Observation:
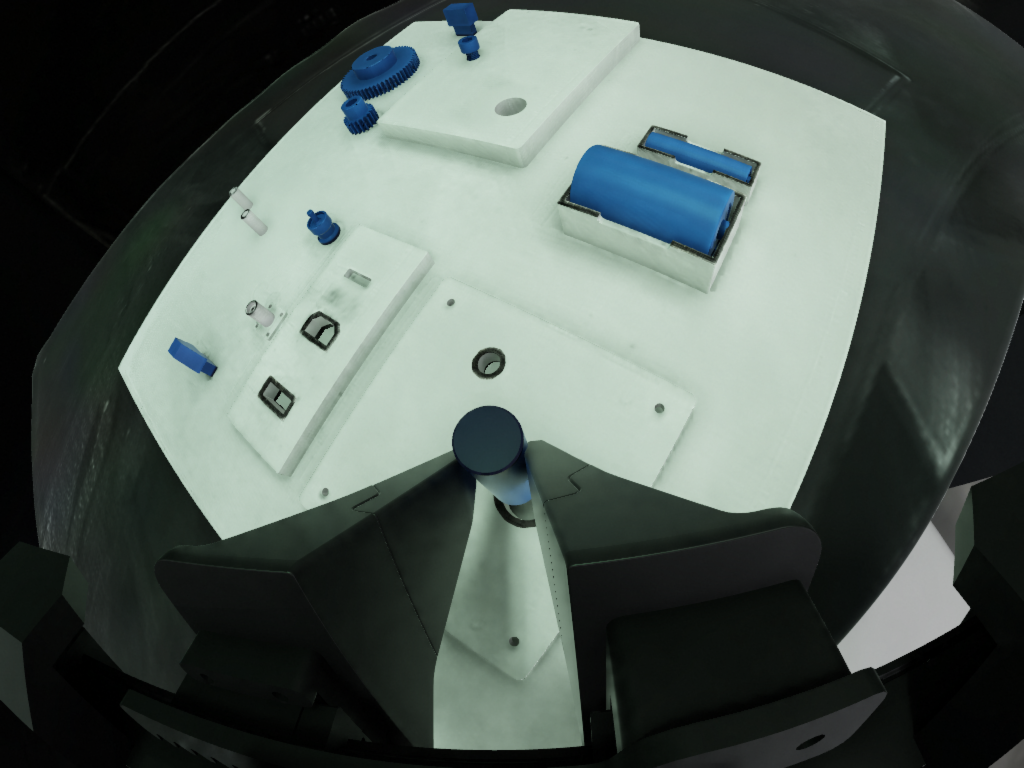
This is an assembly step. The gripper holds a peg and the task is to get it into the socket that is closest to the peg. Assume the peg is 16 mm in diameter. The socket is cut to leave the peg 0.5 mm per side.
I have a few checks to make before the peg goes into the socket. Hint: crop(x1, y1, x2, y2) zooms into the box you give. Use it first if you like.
crop(420, 400, 600, 580)
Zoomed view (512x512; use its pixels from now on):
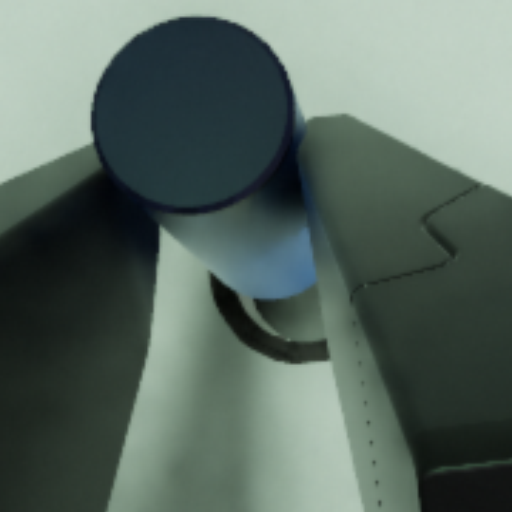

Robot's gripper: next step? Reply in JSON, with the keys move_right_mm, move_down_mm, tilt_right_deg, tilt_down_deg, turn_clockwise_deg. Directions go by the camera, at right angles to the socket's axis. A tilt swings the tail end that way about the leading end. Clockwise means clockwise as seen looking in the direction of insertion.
{"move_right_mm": 3.1, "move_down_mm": 4.0, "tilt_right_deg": -6, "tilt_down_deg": 3, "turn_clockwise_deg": 0}

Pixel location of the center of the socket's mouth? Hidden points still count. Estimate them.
x=304, y=268

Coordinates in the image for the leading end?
x=270, y=230

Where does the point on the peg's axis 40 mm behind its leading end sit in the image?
x=210, y=142

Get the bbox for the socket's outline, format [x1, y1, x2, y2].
[232, 195, 378, 342]

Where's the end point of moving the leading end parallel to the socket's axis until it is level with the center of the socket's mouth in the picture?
x=278, y=235

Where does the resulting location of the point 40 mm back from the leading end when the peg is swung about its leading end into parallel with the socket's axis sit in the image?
x=164, y=167

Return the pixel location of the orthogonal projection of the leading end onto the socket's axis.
x=297, y=264

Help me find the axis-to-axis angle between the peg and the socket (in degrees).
6 degrees
